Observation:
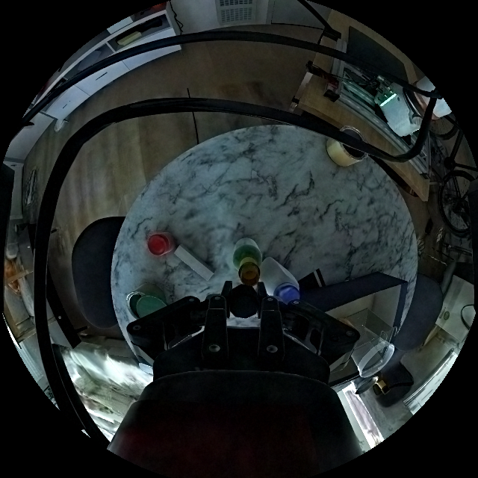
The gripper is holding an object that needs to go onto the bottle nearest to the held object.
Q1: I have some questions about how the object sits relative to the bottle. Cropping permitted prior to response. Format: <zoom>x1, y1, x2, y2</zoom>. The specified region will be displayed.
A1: <zoom>200, 240, 300, 340</zoom>
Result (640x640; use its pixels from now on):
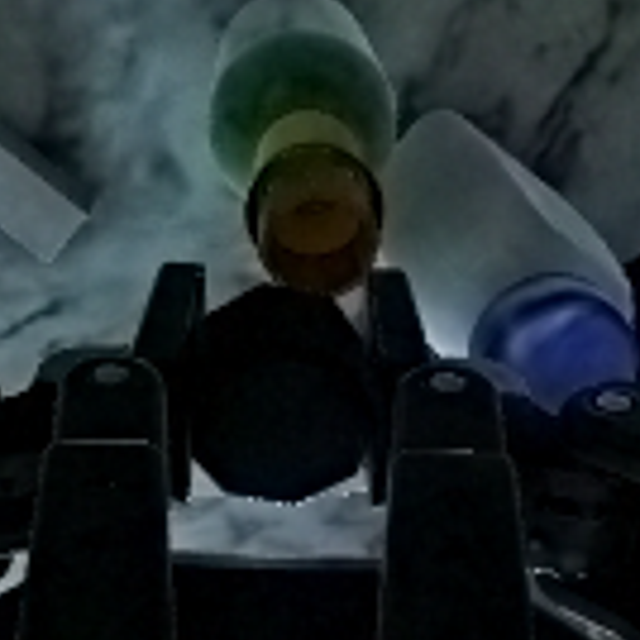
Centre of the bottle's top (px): [319, 247]
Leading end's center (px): [278, 358]
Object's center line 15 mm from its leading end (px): [278, 408]
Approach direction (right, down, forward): [0.01, -0.13, 0.99]
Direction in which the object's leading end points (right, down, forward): [0.03, -0.16, 0.99]
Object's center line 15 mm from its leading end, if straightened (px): [279, 405]
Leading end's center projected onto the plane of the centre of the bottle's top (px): [276, 277]
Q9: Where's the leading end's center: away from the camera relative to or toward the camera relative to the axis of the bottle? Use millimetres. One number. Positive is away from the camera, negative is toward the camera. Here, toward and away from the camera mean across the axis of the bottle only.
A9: 5.0
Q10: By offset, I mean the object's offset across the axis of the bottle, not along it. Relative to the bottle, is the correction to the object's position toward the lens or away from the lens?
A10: Toward the lens
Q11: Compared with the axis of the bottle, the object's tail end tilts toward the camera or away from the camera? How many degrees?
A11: 1.4° away
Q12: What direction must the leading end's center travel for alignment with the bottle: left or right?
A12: Right
